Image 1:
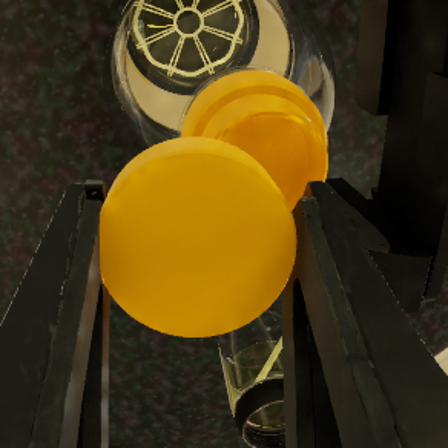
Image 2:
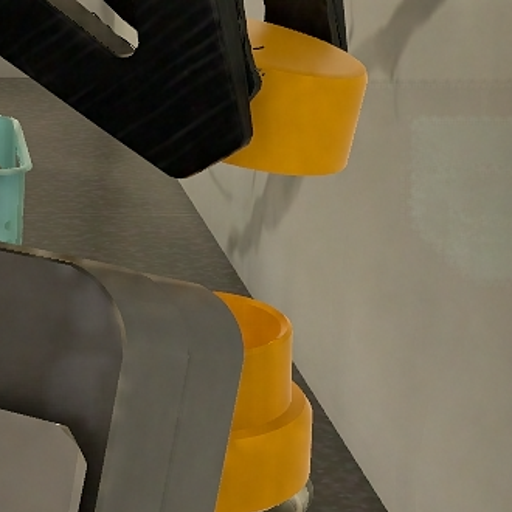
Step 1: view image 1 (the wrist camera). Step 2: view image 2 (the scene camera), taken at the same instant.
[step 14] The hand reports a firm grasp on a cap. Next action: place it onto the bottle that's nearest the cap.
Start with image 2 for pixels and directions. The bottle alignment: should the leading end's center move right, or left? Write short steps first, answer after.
Leading end at [238, 137], bottle at [194, 319]
Gap along the axis ≈ 19.9 mm
Pushed straight on, it lands at [231, 283]
Its miss has a component of 34.9 px right
Scale that way ≈ 7.64 px/mm
Offset = 34.9 / 7.64 = 4.6 mm
Final answer: Left
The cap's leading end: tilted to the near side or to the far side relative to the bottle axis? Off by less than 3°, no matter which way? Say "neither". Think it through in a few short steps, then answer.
Leading end at [238, 137]
10 mm back along its center line: [256, 62]
If it were straight, that would be at [242, 59]
The difference has a component of 0.5 px to the near side
At about 1.42 px/mm, that's 0.5 / 1.42 = 0.4 mm
Its tail end leans asin(0.4 / 10) = 2° that way, so its leading end points to the far side
Final answer: neither
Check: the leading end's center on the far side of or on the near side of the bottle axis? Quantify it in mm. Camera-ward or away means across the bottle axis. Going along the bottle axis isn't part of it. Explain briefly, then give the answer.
Image 2: leading end at [238, 137], bottle at [194, 319]
Image 1: leading end at [193, 225], bottle at [267, 169]
Let g be the gap along the axis, d the offset away from image 2's camera, and s the offset to the right in image 2
s ≈ 4.6 mm
In image 2 it looks 23.9 mm out along the axis: 0.94 g + 0.34 d = 23.9
In image 1 it looks -14.7 mm across the axis (right is positive): -0.99 d + 0.11 s = -14.7
Solving: g = 19.9 mm, d = 15.4 mm
Final answer: Far side, 15.4 mm
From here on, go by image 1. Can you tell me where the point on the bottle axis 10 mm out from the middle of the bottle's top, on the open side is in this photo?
[278, 188]
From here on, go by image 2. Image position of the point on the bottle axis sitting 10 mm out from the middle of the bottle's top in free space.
[197, 243]
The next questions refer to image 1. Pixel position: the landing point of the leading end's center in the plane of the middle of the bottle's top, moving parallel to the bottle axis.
[186, 180]
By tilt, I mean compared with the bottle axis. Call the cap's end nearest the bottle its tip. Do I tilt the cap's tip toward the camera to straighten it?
Yes.
